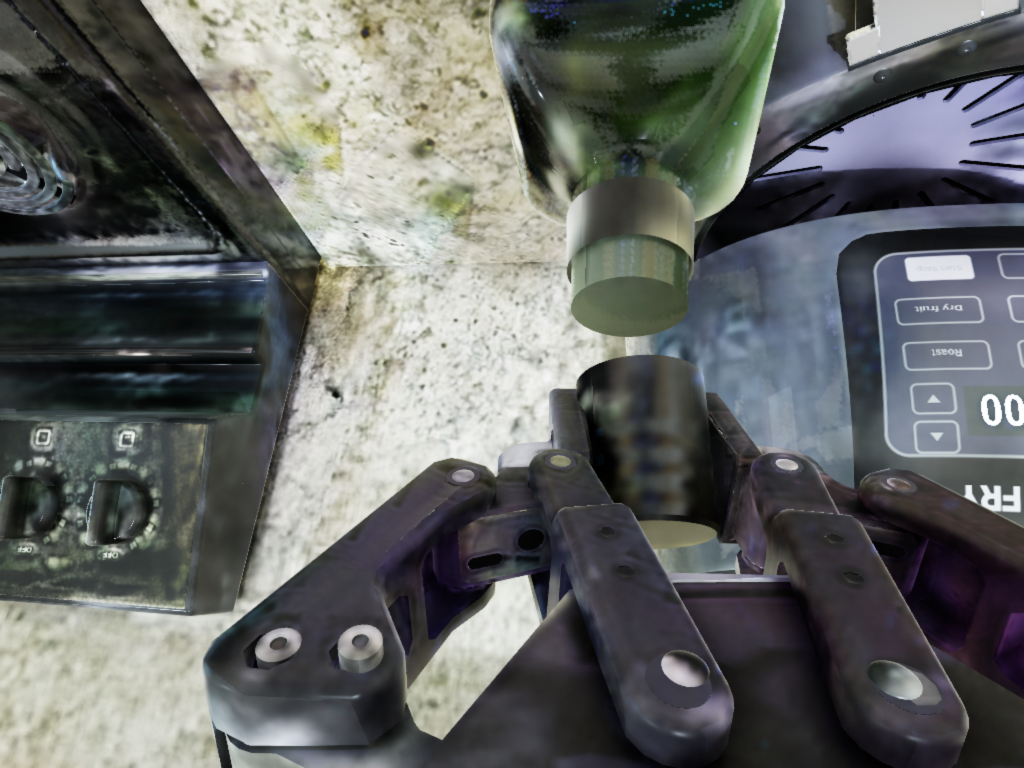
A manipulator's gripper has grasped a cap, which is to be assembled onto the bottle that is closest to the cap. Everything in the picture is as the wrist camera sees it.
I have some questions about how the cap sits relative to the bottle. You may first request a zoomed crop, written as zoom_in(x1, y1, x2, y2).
zoom_in(550, 200, 960, 610)
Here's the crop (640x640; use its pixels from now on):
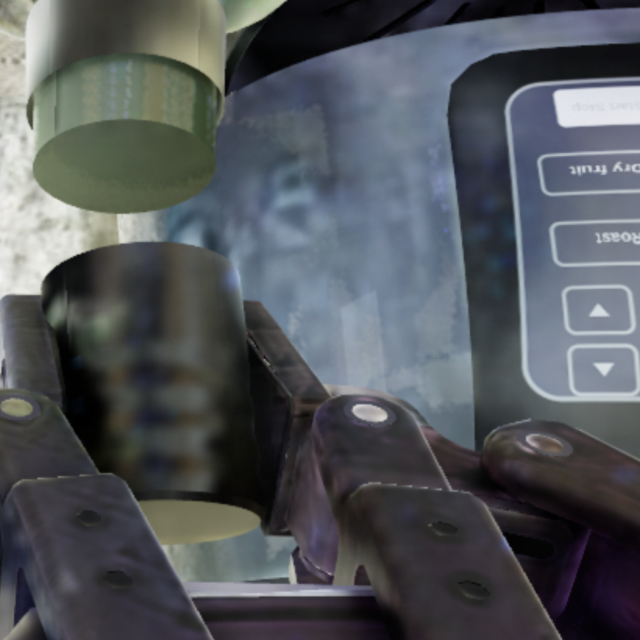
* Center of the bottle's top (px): [122, 170]
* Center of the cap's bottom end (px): [138, 287]
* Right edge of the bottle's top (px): [216, 169]
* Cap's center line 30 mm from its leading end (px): [151, 473]
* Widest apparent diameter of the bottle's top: 185 px
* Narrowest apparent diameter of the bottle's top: 95 px
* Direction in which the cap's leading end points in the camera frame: [0.02, -0.90, 0.43]
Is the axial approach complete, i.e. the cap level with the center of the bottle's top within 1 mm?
No
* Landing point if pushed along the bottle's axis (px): [138, 211]
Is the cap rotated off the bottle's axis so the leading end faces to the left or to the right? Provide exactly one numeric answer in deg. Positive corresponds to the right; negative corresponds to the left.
-3.7
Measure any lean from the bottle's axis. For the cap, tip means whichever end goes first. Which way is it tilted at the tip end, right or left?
left
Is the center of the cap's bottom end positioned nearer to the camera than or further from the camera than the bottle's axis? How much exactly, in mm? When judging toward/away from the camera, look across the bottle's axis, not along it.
Further, 13 mm
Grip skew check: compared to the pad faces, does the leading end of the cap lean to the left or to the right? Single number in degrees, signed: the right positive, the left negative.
+0.1
